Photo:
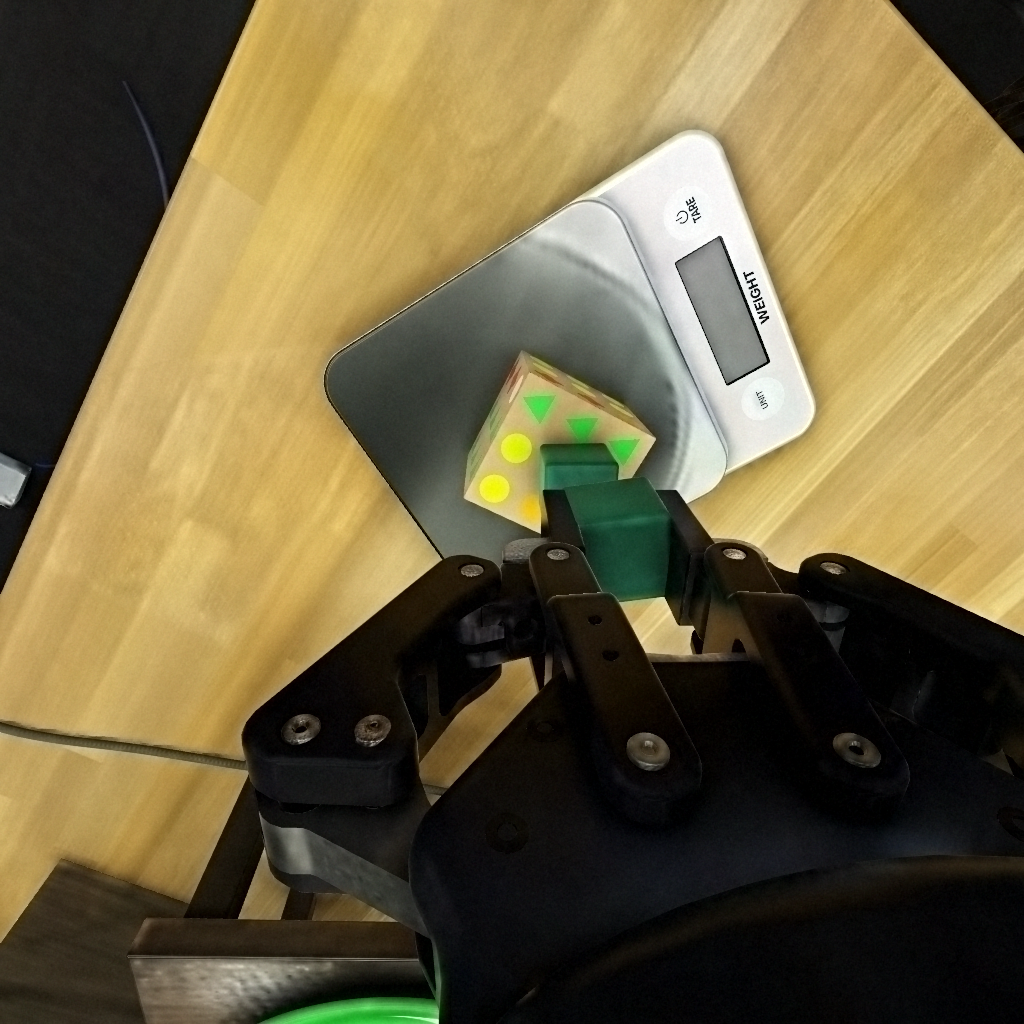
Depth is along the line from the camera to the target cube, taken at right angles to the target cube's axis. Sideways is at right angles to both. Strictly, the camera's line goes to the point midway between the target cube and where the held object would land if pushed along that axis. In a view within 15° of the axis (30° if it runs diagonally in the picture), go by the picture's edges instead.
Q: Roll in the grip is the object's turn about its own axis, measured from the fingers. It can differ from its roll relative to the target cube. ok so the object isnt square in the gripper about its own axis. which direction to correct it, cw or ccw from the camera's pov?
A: cw

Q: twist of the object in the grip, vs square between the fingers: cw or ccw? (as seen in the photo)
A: ccw

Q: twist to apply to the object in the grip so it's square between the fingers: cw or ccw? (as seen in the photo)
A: cw

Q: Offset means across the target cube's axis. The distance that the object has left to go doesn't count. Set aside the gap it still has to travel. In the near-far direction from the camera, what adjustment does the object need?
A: Move it farther from the camera.

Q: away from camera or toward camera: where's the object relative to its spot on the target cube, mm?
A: toward camera, 4.4 mm

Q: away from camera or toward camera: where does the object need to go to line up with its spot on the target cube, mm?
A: away from camera, 4.4 mm

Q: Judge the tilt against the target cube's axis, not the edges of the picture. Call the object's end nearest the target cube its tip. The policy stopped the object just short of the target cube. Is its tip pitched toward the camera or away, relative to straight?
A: Its tip is pitched toward the camera.

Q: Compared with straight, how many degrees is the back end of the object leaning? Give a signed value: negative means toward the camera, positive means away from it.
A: +2°

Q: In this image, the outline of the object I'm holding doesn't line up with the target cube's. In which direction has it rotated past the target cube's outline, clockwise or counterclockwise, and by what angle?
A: Counterclockwise, 8°.

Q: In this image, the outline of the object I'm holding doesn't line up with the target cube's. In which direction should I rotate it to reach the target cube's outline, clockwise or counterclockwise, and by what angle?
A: Clockwise, 8°.

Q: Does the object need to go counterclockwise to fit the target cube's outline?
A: No

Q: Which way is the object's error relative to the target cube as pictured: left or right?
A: Right

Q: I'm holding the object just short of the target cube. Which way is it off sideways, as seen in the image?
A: Right.

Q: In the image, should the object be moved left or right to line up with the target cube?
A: Left
